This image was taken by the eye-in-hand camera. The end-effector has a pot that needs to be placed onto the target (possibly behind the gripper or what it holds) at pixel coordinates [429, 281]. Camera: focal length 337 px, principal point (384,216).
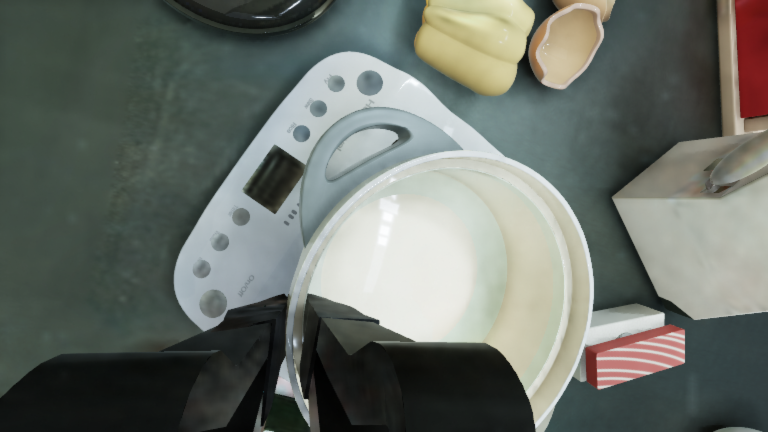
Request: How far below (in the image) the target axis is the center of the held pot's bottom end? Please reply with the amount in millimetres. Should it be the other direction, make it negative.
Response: -5

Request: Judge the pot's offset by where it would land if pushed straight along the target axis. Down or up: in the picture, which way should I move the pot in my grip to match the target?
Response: down

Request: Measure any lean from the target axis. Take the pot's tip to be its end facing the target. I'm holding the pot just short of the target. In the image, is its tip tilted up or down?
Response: Up
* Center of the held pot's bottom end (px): (403,275)
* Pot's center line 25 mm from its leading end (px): (424,292)
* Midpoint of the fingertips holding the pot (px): (294,317)
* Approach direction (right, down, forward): [-0.25, -0.09, 0.97]
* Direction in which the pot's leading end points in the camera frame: [-0.30, -0.11, 0.95]
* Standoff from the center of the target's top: 4 mm
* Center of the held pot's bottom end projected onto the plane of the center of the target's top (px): (400,273)
